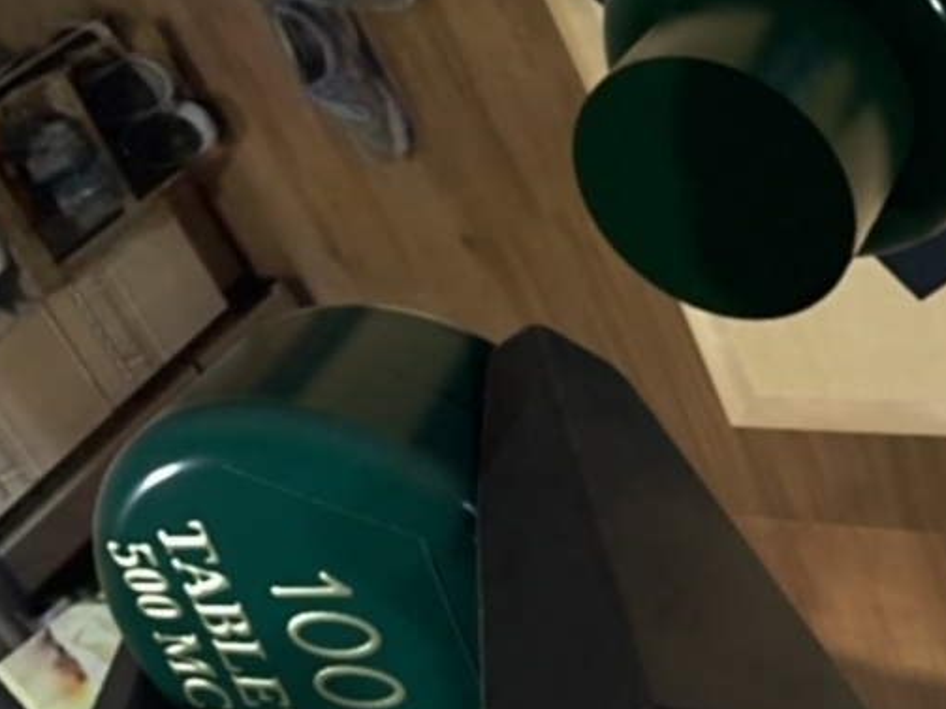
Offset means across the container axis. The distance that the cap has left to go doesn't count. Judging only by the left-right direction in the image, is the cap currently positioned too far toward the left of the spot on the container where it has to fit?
Yes
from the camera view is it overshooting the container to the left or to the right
to the left
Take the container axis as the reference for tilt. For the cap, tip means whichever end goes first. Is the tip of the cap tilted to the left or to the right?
The tip is tilted to the left.
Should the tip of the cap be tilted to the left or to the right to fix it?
The tip should be tilted to the right.
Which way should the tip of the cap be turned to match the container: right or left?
Right
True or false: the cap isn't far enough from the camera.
False
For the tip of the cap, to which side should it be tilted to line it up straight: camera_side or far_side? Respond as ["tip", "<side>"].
["tip", "camera_side"]
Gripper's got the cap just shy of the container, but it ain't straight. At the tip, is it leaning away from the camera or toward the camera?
Away
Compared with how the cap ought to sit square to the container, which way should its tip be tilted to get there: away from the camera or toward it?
Toward it
